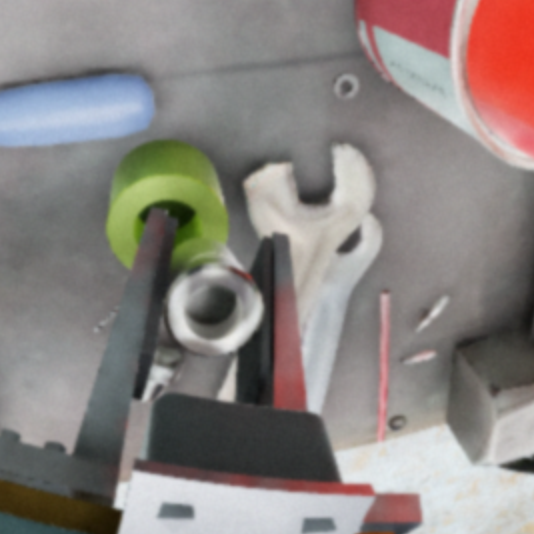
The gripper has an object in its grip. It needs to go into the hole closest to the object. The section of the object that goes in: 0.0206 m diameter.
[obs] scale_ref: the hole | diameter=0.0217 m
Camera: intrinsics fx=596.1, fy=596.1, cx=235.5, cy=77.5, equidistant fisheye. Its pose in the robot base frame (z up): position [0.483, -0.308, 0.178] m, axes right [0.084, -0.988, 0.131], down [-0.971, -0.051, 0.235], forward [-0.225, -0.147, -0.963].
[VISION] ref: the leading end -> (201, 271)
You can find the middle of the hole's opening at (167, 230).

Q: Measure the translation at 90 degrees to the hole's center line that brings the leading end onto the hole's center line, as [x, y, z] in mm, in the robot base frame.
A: [2.7, 9.2, 0.0]

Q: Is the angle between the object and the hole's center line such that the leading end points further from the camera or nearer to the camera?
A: Further

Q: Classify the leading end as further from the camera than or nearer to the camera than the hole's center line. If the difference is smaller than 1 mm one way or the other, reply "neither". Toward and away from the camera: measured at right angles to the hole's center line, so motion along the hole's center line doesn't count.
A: Further

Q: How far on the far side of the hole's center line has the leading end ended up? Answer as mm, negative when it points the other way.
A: 4.0

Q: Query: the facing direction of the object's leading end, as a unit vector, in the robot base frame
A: [-0.35, -0.03, -0.94]

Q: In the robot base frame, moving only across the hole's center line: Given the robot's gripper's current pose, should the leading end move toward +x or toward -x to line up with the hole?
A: +x

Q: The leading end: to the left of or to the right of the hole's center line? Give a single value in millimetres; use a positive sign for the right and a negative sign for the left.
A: 8.7

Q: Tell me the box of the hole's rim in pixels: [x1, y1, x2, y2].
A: [133, 199, 202, 259]

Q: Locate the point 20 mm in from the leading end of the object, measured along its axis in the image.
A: (207, 287)

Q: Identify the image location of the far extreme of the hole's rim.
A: (171, 260)

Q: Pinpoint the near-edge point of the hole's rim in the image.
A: (164, 199)

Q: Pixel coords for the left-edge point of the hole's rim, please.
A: (133, 233)

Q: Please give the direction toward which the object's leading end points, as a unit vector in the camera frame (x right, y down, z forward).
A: [-0.12, 0.12, 0.98]

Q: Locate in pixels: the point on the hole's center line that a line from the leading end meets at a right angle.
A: (169, 263)

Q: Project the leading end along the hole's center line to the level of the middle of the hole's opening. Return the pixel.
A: (196, 238)
